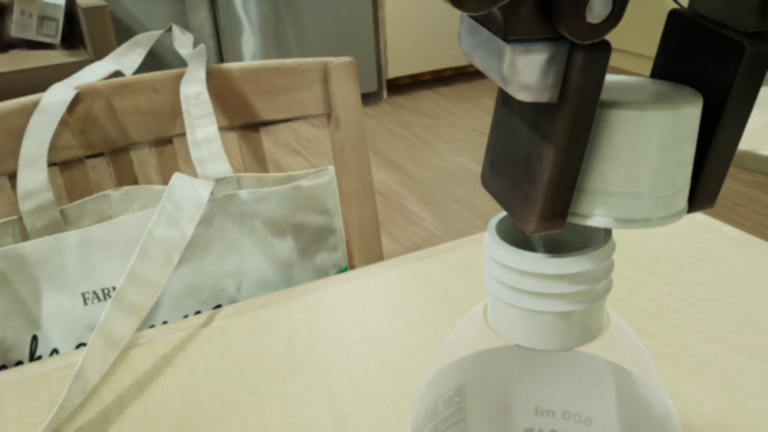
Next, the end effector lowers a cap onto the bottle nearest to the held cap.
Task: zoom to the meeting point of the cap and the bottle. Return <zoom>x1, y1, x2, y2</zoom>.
<zoom>350, 30, 750, 430</zoom>
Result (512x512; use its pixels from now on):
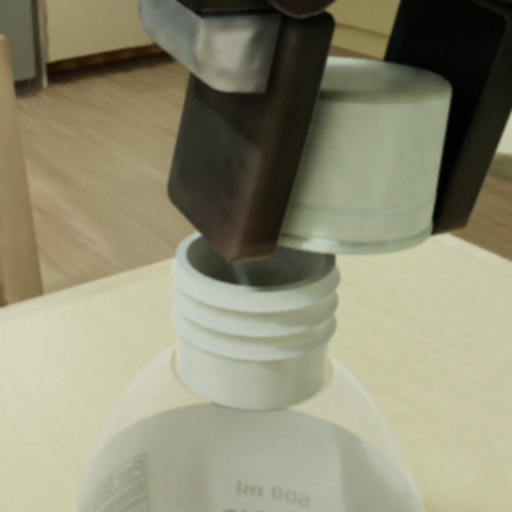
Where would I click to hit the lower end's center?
(323, 218)
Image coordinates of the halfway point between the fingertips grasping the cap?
(313, 218)
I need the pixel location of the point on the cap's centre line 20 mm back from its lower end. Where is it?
(340, 94)
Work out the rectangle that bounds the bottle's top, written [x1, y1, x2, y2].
[176, 222, 336, 291]
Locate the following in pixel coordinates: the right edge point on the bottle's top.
(336, 259)
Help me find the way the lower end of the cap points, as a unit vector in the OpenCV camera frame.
[-0.02, 0.93, 0.36]
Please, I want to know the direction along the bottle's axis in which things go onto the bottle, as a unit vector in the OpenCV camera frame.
[0.06, 0.90, 0.42]
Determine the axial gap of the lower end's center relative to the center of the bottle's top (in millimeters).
5 mm
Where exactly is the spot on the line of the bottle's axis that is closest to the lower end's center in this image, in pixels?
(255, 226)
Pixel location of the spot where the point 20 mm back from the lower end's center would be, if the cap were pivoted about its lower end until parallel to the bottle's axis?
(331, 97)
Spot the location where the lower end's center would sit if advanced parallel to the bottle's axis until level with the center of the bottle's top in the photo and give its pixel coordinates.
(321, 246)
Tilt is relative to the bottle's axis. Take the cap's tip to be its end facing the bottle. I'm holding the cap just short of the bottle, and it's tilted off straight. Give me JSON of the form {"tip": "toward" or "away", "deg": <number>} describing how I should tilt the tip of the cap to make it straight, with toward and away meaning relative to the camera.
{"tip": "away", "deg": 5}
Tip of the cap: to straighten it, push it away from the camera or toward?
Away
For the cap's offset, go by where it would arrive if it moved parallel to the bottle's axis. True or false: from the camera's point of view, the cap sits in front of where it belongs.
False
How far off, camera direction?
4 mm too far from the camera.
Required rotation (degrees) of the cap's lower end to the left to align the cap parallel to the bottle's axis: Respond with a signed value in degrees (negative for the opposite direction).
-4
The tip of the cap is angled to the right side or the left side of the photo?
It is angled to the left side.
